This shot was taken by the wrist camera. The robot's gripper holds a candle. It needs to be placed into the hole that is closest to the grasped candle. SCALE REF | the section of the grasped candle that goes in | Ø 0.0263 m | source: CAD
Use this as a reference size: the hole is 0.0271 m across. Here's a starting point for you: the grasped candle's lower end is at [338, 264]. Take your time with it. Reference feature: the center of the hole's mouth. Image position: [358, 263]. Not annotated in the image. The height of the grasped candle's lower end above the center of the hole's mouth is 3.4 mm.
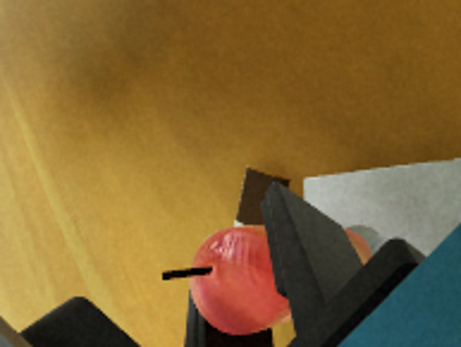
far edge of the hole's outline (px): [328, 266]
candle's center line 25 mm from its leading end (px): [310, 269]
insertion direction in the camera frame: [0.62, -0.09, 0.78]
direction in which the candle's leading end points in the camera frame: [0.39, -0.09, 0.92]
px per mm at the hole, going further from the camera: 2.3
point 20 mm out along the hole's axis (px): [323, 266]
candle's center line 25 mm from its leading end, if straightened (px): [292, 269]
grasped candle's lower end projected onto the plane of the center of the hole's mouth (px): [344, 264]
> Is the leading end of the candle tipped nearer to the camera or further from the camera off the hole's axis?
further
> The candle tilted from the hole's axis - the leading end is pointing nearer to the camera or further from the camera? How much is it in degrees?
further, 15°
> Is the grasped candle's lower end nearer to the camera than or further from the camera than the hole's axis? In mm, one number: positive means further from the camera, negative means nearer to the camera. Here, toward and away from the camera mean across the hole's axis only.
6.2
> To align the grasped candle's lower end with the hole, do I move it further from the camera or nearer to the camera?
nearer
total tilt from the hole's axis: 15°
